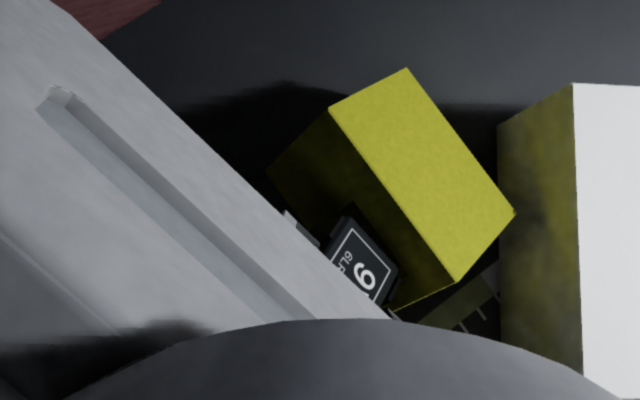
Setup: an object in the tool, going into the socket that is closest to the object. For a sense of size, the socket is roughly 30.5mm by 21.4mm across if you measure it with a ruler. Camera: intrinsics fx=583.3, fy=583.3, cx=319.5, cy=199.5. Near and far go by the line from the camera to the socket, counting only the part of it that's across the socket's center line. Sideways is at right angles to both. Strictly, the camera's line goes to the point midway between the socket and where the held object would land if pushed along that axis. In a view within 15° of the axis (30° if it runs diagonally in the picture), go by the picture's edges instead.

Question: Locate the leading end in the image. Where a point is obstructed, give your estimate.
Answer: (357, 249)
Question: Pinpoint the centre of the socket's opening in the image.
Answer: (361, 249)
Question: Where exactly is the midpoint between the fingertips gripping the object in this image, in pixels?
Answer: (333, 289)
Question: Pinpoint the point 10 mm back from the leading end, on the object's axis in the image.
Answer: (345, 269)
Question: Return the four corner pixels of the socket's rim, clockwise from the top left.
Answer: (317, 226), (352, 200), (408, 275), (369, 296)
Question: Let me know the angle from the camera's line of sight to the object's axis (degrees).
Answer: 48.5
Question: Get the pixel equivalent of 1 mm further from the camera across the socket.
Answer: 2.0
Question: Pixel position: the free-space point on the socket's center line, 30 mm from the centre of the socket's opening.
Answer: (307, 296)
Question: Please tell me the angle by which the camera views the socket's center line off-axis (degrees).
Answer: 46.0
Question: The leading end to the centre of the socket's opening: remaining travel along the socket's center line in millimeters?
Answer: 4.1 mm
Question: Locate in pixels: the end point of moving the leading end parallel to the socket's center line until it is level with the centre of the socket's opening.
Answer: (364, 243)
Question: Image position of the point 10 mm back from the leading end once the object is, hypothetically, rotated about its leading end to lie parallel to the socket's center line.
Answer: (340, 263)
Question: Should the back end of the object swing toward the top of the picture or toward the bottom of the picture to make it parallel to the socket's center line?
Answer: up
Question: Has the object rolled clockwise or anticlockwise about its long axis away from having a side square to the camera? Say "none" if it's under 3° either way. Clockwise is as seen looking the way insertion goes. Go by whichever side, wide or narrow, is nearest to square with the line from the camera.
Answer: clockwise
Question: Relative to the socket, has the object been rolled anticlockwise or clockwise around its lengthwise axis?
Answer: clockwise
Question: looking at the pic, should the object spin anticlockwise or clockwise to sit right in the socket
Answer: anticlockwise
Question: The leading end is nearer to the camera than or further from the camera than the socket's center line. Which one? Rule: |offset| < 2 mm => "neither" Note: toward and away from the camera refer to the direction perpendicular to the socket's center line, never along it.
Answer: nearer
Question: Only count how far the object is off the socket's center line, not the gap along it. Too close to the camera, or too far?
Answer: Too close.
